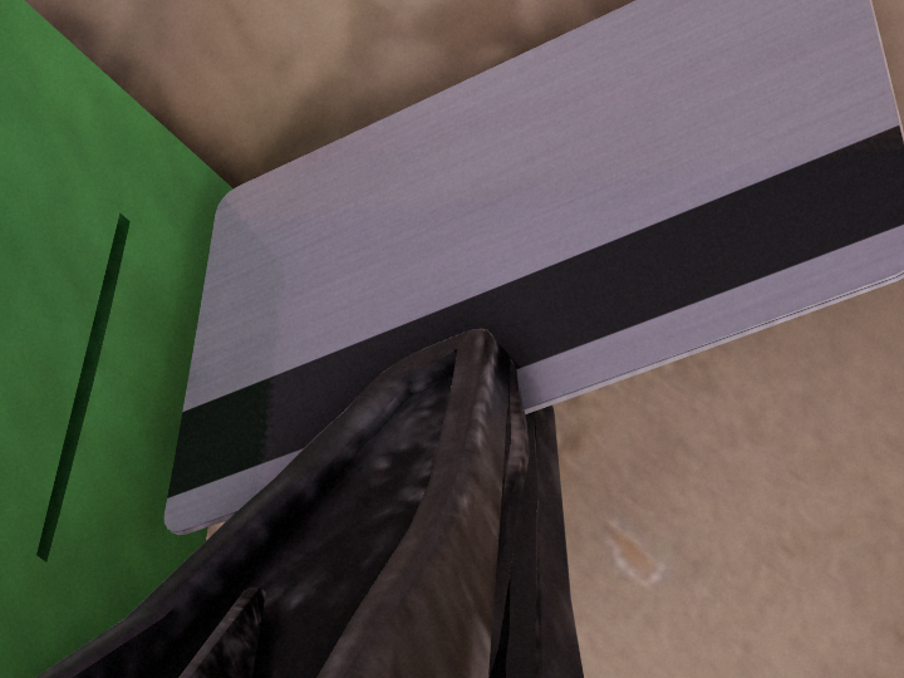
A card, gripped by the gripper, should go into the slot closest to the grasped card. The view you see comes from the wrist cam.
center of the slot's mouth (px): (88, 373)
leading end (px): (194, 353)
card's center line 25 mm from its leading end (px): (365, 281)
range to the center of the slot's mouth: 22.9 cm
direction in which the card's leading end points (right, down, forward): [-0.75, 0.40, 0.52]
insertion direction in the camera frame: [-0.71, 0.43, 0.56]
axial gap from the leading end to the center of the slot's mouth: 16.3 mm
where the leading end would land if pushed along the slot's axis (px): (99, 398)
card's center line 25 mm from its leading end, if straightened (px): (356, 277)
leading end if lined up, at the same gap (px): (182, 328)

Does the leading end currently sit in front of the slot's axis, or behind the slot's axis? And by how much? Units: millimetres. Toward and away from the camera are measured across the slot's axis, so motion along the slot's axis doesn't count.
0.0 mm

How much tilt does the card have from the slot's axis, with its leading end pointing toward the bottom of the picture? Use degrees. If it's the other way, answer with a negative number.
-2.1

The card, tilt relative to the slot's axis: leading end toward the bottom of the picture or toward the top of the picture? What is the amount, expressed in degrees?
2.1° up

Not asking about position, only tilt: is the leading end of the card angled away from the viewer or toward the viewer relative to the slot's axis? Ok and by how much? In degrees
3.2° toward

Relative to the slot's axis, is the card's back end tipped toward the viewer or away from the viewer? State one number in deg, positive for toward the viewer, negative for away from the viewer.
-3.2
